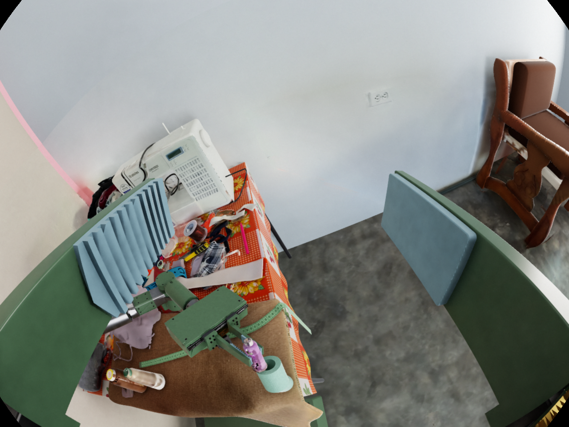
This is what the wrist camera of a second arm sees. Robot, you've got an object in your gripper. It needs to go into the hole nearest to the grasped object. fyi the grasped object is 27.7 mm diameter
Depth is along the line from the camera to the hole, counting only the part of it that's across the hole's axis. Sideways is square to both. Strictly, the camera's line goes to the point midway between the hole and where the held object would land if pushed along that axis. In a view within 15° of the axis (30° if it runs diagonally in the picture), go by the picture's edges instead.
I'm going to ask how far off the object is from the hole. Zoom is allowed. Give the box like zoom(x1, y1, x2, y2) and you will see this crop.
zoom(220, 300, 320, 400)
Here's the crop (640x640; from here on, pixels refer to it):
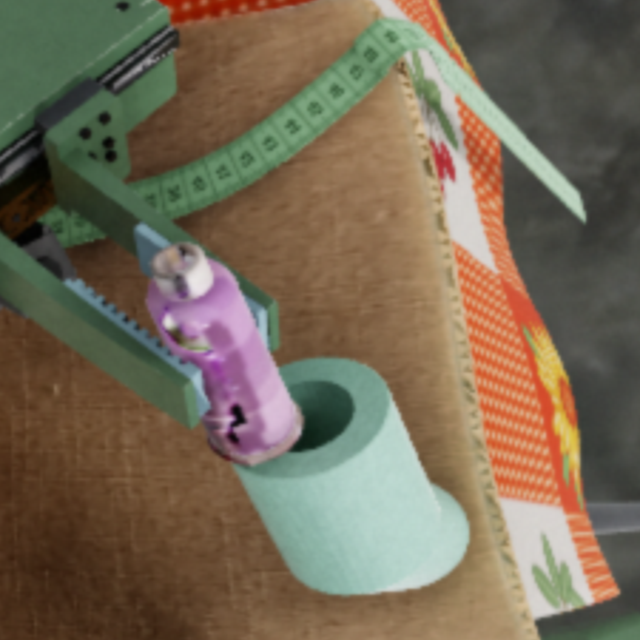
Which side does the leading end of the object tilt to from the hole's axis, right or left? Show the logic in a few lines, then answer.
Leading end at [255, 430]
50 mm back along its center line: [203, 310]
If it were straight, that would be at [196, 307]
The difference has a component of 5.7 px right
At about 3.79 px/mm, that's 5.7 / 3.79 = 1.5 mm
Its rear end leans asin(1.5 / 50) = 2° that way, so its leading end points left
Answer: left
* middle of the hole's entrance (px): [304, 415]
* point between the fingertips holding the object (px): [231, 364]
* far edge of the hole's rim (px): [289, 385]
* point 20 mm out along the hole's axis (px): [282, 369]
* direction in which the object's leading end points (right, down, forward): [0.22, 0.96, 0.19]
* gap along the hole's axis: 1.4 mm
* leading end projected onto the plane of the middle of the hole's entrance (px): [257, 433]
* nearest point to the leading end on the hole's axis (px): [303, 412]
